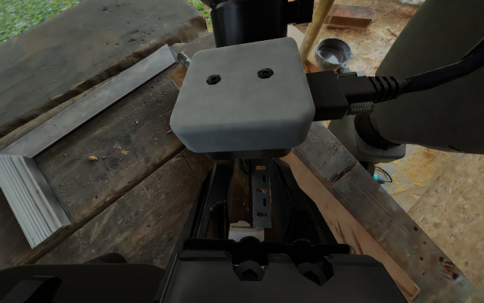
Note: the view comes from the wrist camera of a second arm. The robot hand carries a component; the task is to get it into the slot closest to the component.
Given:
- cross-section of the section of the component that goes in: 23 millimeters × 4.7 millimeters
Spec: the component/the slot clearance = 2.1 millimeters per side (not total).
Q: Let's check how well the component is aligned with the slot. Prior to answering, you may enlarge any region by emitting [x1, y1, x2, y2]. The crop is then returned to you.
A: [190, 130, 310, 250]
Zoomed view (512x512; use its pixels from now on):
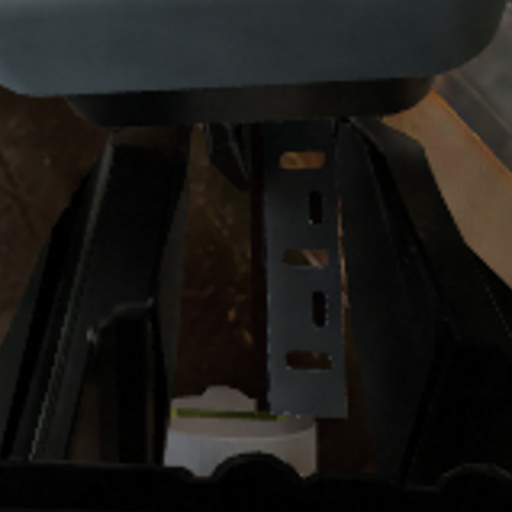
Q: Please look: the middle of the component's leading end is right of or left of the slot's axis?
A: Right
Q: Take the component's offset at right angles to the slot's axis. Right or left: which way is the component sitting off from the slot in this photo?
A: right
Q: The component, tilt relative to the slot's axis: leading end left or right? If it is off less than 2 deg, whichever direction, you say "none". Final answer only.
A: Right
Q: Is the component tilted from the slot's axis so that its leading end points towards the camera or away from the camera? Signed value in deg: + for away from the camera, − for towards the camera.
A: +5
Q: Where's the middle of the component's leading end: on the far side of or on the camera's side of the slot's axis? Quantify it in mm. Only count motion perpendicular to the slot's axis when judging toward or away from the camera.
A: Hard to tell from this view: probably between 11.0 mm to the camera's side and 4.0 mm to the far side. A closer look or another angle would help.
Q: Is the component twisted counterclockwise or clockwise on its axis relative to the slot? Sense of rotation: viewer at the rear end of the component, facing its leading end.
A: Clockwise
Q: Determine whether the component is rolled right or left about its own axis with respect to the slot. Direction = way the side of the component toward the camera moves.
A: Left
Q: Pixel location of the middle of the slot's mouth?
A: (228, 414)
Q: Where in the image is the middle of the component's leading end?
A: (300, 413)
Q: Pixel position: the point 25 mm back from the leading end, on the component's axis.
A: (297, 309)
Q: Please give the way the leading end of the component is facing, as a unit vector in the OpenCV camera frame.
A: [0.01, 0.99, -0.16]
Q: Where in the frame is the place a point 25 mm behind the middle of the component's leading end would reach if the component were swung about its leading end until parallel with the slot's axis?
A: (302, 308)
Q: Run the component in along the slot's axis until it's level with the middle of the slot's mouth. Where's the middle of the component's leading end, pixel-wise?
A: (300, 424)
